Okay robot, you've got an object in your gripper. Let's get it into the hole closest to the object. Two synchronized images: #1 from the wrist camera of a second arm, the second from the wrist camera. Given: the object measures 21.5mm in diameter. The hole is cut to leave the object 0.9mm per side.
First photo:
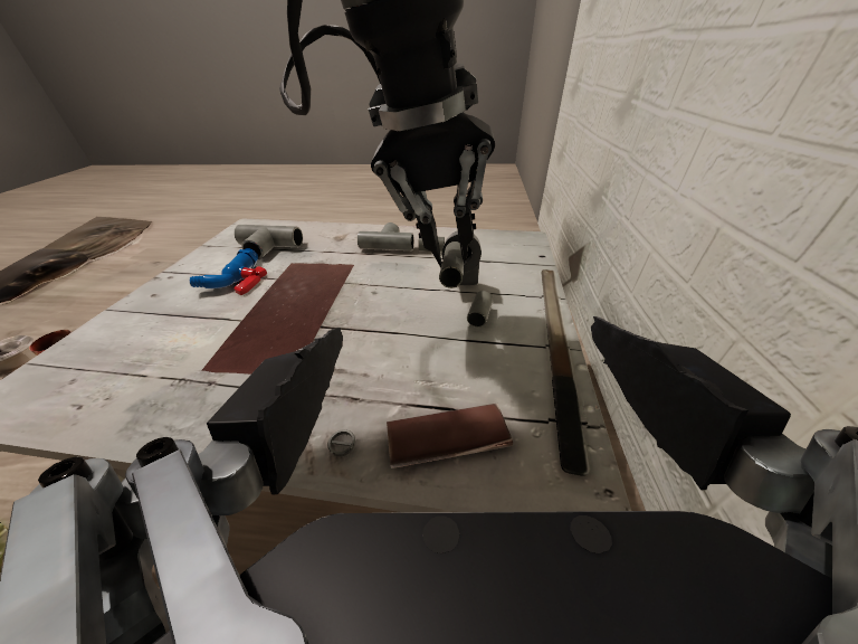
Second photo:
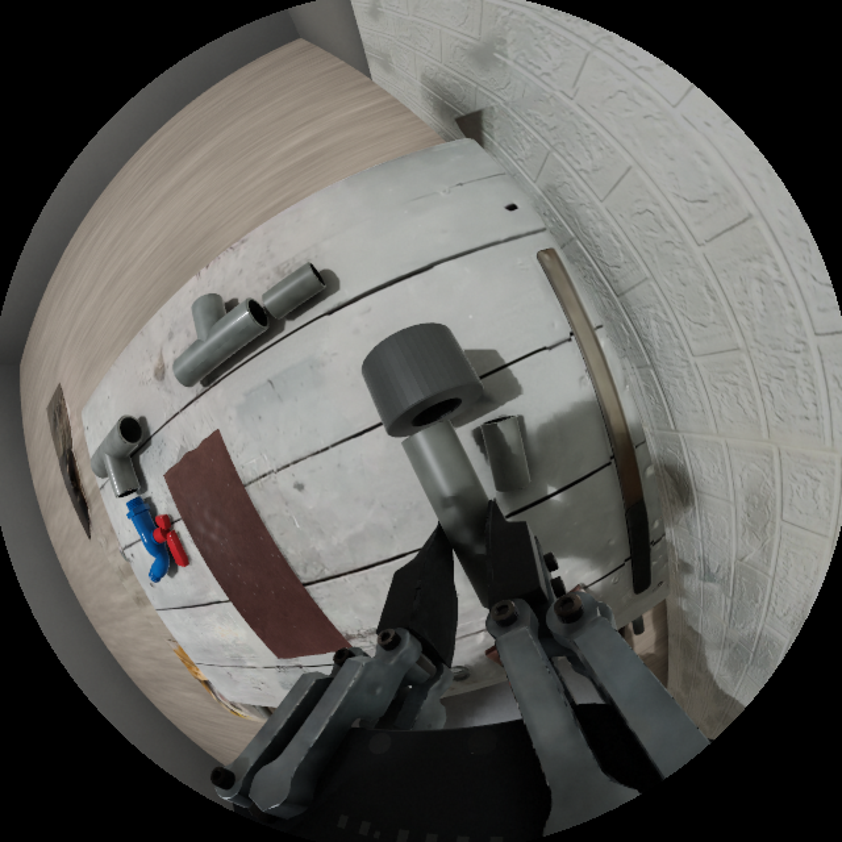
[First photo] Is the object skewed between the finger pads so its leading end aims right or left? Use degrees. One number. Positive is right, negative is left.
0
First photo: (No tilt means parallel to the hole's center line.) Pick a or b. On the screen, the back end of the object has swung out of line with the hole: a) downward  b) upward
a
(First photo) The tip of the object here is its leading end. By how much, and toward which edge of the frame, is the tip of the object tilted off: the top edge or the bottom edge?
7° toward the top edge
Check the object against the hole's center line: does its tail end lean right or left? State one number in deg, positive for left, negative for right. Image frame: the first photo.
0
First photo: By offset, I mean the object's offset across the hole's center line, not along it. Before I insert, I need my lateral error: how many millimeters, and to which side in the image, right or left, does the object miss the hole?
7.3 mm, left
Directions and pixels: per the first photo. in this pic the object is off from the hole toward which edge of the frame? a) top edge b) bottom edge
a
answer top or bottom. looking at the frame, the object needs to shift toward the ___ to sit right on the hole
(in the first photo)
bottom
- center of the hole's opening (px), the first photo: (461, 253)
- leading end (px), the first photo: (454, 251)
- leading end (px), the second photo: (425, 431)
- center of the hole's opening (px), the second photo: (436, 412)
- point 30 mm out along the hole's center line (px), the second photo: (468, 478)
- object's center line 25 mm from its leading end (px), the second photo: (453, 488)
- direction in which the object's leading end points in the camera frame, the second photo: [-0.44, -0.89, 0.15]
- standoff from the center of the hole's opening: 0.60 cm
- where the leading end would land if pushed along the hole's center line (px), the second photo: (419, 418)
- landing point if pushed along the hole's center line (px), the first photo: (455, 250)
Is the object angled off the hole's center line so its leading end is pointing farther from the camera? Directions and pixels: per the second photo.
no
